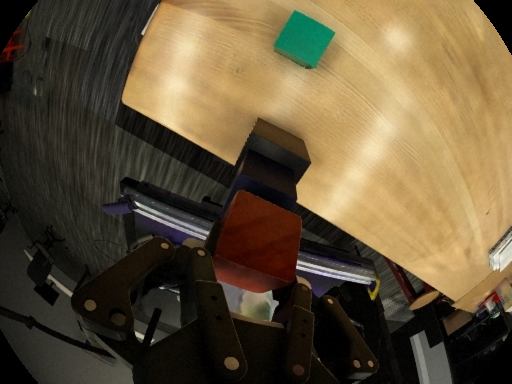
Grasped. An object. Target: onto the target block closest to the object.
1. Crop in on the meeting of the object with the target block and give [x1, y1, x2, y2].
[190, 110, 360, 280]
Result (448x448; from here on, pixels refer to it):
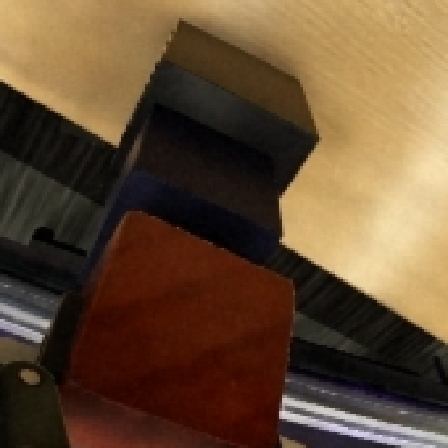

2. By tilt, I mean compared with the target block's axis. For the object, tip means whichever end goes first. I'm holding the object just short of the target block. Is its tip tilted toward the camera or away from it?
Toward the camera.

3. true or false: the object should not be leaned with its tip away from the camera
false

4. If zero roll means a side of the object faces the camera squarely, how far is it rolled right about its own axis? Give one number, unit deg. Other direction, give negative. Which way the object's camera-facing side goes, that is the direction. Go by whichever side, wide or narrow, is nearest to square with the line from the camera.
16

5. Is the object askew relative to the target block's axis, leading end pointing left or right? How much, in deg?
6 degrees right

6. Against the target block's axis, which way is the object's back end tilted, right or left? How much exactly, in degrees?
6 degrees left

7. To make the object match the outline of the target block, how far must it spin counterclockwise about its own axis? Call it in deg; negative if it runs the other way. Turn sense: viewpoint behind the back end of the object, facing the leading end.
0

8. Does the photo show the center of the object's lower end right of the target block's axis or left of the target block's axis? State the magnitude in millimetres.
3 mm right

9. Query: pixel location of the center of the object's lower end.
[179, 287]

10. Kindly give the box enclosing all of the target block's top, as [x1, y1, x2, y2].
[75, 166, 284, 337]

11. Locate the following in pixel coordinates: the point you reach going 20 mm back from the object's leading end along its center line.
[163, 346]

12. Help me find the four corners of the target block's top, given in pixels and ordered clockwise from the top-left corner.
[132, 166], [284, 237], [206, 337], [75, 282]

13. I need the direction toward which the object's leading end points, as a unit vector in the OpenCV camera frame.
[0.22, -0.73, 0.65]

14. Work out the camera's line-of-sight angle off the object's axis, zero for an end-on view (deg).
57

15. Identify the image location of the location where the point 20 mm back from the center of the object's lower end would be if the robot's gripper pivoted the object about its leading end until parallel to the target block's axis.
[172, 337]

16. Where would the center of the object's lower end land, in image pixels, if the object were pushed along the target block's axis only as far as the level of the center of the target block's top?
[182, 265]

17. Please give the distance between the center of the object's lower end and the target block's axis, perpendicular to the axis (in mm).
3
